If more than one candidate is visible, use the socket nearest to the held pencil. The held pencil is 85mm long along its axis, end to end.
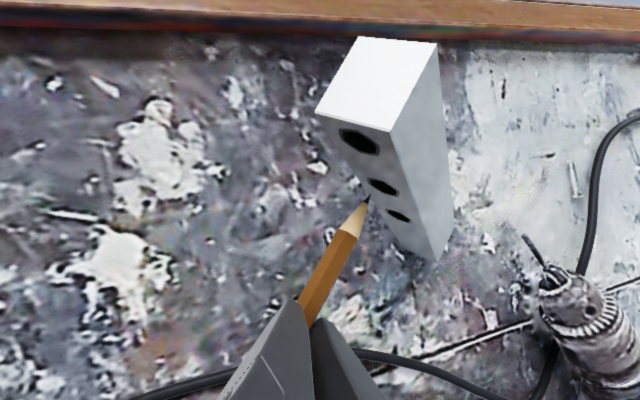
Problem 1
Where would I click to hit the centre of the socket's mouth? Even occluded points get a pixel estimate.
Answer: [383, 187]
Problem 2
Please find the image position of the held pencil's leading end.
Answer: [371, 192]
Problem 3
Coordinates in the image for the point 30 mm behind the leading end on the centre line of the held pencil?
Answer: [322, 280]
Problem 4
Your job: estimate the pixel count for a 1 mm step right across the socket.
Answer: 3.0
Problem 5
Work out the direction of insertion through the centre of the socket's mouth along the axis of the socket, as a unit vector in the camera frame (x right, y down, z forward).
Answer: [0.48, -0.86, 0.17]
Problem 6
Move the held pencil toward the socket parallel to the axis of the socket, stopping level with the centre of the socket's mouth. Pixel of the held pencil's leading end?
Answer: [380, 176]
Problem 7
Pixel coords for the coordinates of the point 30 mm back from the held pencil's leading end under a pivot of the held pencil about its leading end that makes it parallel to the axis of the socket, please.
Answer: [324, 281]
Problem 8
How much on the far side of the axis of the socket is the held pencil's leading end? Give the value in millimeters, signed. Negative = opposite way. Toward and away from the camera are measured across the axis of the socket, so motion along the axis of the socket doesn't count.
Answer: -9.5
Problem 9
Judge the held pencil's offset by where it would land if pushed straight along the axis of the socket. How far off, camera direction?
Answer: 9.5 mm too close to the camera.
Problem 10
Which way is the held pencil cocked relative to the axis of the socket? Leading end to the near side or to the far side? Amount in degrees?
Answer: Far side, 5 deg
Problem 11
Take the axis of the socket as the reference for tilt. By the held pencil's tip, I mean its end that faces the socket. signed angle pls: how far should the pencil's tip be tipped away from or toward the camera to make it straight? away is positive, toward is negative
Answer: -5°
